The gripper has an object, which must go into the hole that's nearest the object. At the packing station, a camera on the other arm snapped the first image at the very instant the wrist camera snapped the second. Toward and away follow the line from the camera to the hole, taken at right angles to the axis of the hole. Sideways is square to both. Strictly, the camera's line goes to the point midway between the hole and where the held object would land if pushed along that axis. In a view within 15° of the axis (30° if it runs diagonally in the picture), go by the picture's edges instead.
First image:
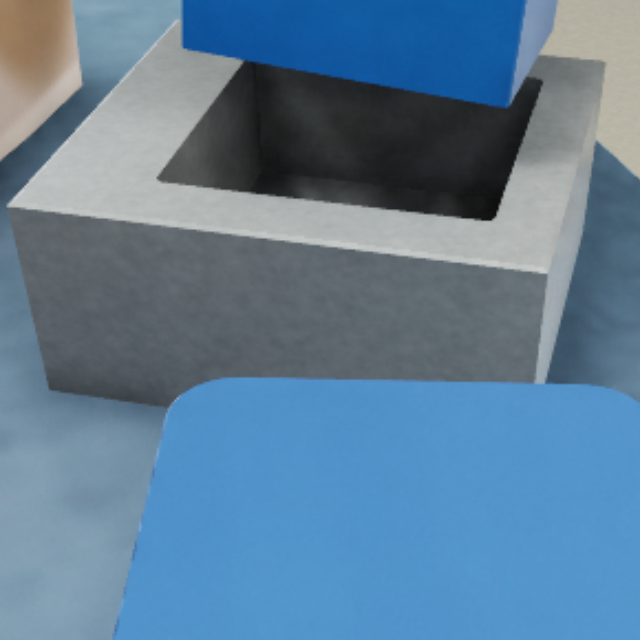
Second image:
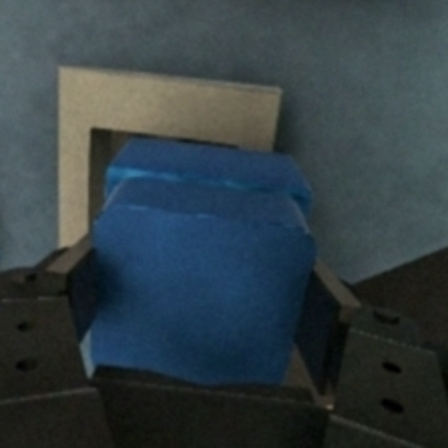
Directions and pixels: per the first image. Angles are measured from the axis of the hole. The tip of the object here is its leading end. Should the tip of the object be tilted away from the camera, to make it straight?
Yes
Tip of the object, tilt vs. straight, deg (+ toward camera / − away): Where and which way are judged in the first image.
6°
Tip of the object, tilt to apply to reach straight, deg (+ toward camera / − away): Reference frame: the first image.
-6°
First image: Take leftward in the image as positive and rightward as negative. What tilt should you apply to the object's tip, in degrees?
-5°
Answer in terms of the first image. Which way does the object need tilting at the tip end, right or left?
Right
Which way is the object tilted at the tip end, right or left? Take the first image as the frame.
Left
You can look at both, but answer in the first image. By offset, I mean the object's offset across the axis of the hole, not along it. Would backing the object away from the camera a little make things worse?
Yes
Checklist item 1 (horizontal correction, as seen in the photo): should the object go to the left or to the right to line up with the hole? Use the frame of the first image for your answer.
Left
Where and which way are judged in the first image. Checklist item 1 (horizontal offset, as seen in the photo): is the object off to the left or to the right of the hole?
Right
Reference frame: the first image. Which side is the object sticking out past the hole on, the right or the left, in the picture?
right
